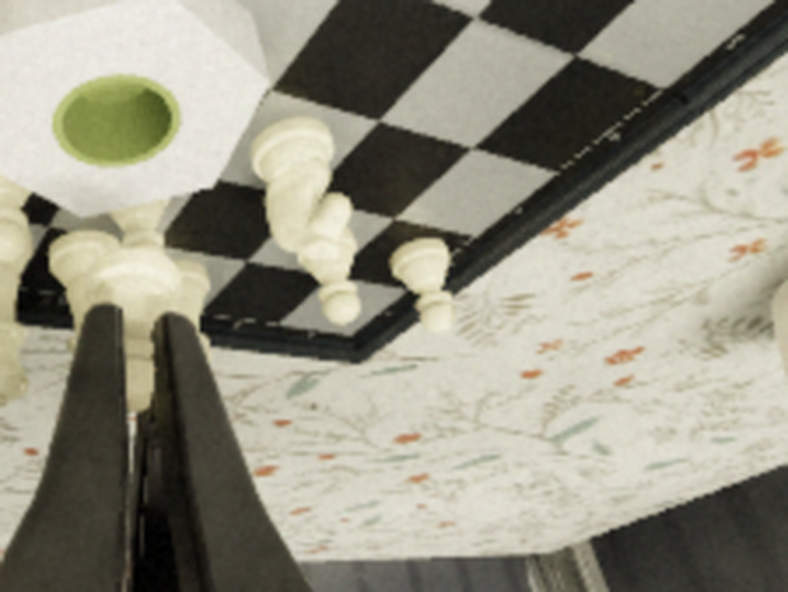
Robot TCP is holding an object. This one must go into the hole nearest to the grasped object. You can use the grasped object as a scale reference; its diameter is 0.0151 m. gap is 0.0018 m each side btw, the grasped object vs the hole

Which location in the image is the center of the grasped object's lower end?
(133, 278)

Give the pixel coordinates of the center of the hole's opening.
(117, 124)

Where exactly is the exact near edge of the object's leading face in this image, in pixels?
(129, 245)

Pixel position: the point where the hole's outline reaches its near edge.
(111, 82)

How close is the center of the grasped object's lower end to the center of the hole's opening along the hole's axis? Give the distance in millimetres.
29.0 mm

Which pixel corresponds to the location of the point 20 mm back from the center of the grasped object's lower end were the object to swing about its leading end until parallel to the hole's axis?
(148, 392)

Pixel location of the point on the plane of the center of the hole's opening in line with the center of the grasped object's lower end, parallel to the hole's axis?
(115, 141)

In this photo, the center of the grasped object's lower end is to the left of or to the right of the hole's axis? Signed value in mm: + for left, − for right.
0.7

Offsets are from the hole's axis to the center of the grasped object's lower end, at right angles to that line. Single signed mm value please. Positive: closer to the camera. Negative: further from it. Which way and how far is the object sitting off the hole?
-4.1

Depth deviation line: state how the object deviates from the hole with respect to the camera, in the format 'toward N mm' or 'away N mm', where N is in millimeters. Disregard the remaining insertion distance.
away 4.1 mm

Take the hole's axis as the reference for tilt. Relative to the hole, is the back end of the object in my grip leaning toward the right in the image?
No

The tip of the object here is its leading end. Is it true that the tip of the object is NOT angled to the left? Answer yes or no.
yes

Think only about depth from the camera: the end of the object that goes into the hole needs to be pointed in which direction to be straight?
Toward the camera
